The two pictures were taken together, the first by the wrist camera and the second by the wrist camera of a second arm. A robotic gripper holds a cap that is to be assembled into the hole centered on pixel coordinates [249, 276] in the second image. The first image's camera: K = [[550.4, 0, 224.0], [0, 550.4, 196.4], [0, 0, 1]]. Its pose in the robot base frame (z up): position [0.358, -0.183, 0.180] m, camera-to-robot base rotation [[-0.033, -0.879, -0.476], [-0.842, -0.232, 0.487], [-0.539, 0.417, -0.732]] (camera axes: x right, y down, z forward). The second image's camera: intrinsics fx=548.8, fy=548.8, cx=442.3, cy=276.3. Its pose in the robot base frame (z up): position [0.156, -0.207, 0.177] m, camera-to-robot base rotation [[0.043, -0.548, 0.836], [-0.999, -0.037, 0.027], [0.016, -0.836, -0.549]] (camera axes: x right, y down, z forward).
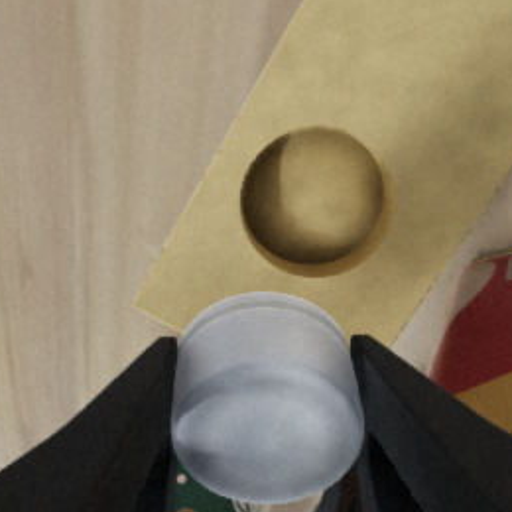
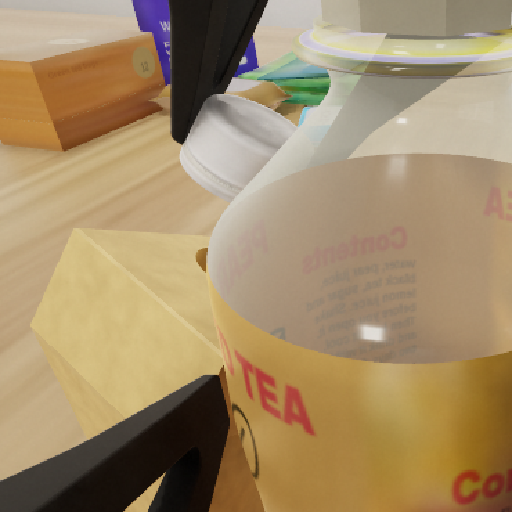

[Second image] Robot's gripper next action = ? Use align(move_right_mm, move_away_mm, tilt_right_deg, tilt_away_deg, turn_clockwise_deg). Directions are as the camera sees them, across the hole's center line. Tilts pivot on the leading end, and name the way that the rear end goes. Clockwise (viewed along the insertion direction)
align(14.9, 20.5, 1, 13, 0)
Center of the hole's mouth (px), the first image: [316, 204]
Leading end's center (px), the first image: [262, 365]
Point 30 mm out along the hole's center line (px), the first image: [340, 239]
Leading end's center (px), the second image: [239, 177]
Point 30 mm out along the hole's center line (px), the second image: [293, 194]
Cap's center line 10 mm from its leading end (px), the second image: [254, 145]
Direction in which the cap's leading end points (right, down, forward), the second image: [-0.54, 0.74, 0.41]
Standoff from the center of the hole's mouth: 31.7 mm
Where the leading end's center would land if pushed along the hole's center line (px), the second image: [188, 278]
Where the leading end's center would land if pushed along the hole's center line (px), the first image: [258, 298]
